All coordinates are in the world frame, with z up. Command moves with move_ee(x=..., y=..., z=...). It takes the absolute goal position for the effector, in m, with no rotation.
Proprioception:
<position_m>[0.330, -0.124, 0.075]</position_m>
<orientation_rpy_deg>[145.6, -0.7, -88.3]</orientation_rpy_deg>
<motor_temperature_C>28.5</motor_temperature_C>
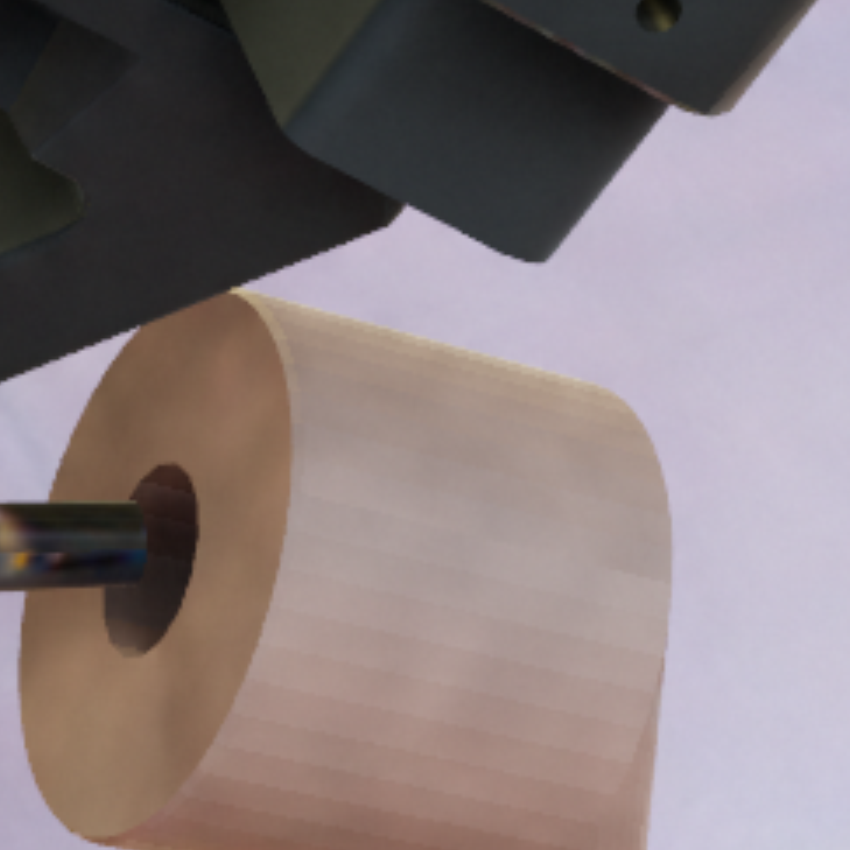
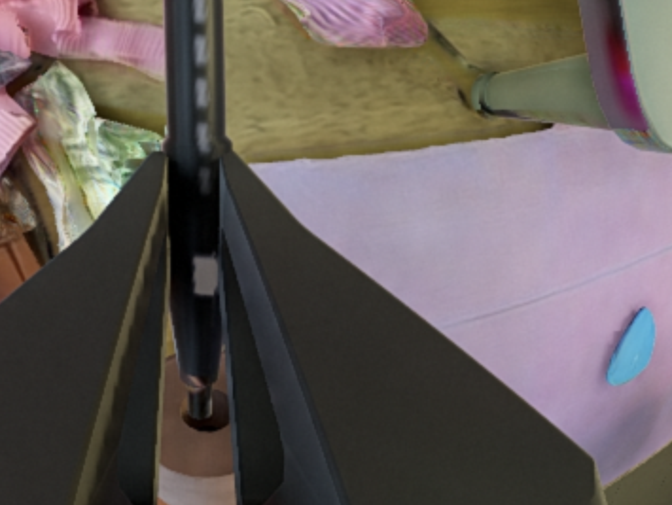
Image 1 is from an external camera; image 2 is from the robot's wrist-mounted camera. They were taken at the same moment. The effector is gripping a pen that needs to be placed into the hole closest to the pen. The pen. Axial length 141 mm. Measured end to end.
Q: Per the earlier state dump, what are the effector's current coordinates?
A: [0.330, -0.124, 0.075]
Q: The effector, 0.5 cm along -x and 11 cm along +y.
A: move_ee(x=0.325, y=-0.014, z=0.075)
